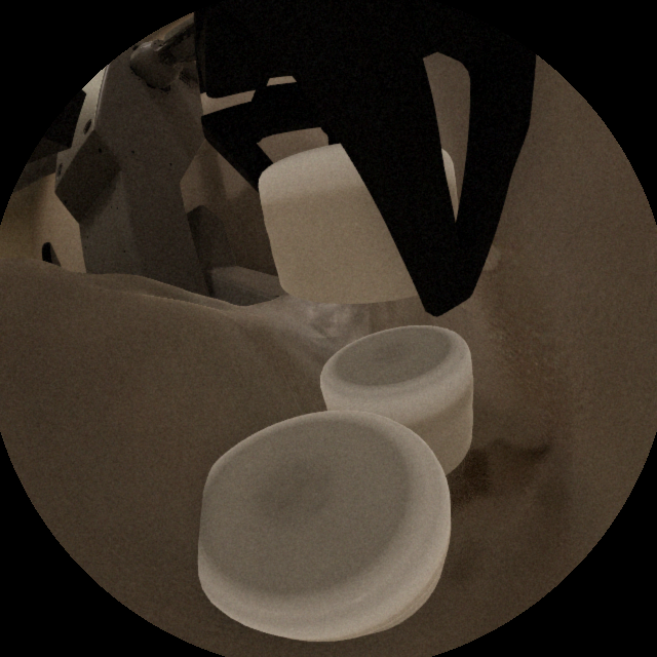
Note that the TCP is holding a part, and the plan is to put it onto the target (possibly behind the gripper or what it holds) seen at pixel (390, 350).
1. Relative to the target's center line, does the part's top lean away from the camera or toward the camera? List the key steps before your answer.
If it were straight, the part would be seen about 88° from end-on
It's seen about 72° from end-on
Its top leans 88 - 72 = 16° toward the camera, so its bottom points away from the camera
Answer: toward

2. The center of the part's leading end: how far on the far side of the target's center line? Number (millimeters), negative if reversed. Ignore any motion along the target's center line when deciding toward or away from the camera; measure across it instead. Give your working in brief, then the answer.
Bottom at [367, 262], target at [390, 350]
Gap along the axis ≈ 30.1 mm
Pushed straight on, it lands at [390, 351]
Its miss has a component of 1.0 px toward the camera
Scale that way ≈ 1.2 px/mm
Offset = 1.0 / 1.2 = 0.8 mm
Answer: -0.8

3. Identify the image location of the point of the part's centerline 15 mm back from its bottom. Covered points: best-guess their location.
[361, 213]

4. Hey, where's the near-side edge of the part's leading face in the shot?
[372, 303]

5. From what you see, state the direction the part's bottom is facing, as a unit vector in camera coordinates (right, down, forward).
[0.17, 0.83, 0.54]
